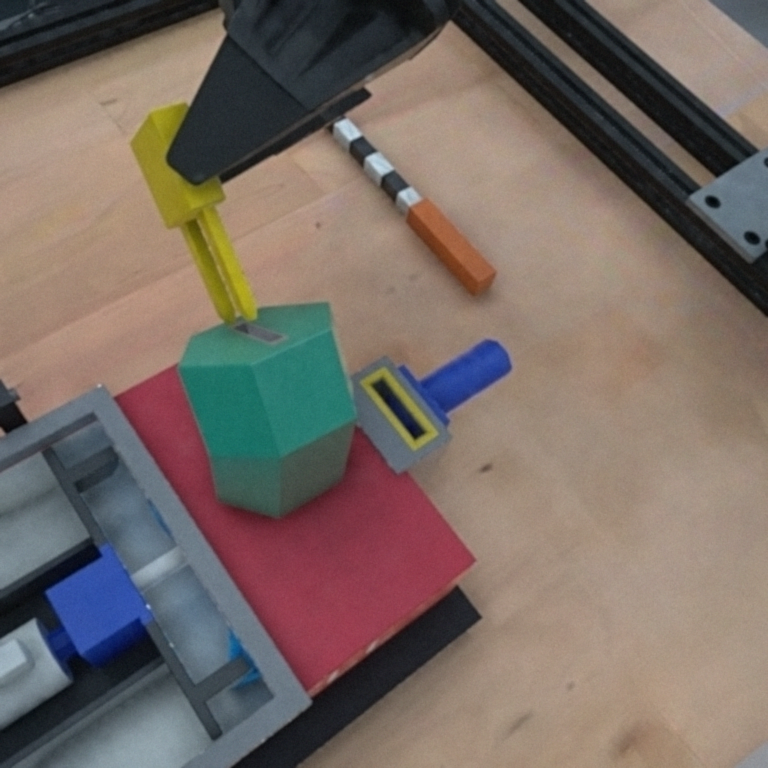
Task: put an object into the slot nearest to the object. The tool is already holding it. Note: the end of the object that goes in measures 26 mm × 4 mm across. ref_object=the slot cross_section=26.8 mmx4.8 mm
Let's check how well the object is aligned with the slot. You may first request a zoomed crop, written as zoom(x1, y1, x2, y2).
zoom(40, 0, 420, 380)
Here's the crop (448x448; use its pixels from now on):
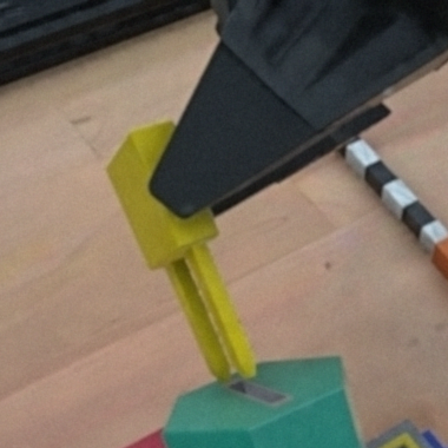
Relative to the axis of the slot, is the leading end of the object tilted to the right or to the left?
right
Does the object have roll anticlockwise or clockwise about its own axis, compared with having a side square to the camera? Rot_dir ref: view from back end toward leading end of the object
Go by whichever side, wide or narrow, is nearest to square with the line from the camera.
anticlockwise
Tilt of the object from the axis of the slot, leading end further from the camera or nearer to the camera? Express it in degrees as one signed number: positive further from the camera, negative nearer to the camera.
-13.0
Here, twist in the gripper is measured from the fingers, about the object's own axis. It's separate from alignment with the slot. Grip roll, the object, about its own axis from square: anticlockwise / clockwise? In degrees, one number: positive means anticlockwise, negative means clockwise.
9.9
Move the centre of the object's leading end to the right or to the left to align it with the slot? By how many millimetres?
right, 3.3 mm
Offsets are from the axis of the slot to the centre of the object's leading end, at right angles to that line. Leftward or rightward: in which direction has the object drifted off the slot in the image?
Leftward
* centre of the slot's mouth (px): [255, 391]
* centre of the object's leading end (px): [237, 379]
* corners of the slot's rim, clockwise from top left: [225, 386], [241, 380], [287, 396], [270, 404]
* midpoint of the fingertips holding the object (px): [165, 217]
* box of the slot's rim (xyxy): [225, 380, 287, 404]
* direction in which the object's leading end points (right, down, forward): [0.36, 0.91, 0.19]
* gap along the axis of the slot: 4.3 mm
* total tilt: 14.0°
